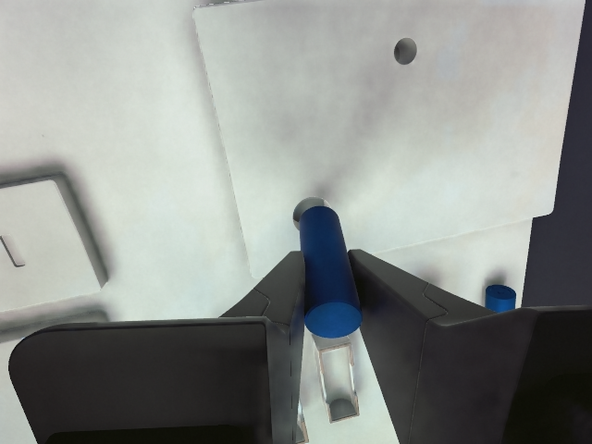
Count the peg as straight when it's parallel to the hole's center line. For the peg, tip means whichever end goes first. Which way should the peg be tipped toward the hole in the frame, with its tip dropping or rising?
dropping
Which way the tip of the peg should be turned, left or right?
It should be turned to the left.
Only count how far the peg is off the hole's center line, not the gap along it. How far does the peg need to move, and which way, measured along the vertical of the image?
2 mm toward the bottom
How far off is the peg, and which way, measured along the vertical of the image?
2 mm toward the top
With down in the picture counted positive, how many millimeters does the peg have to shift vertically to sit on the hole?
2 mm
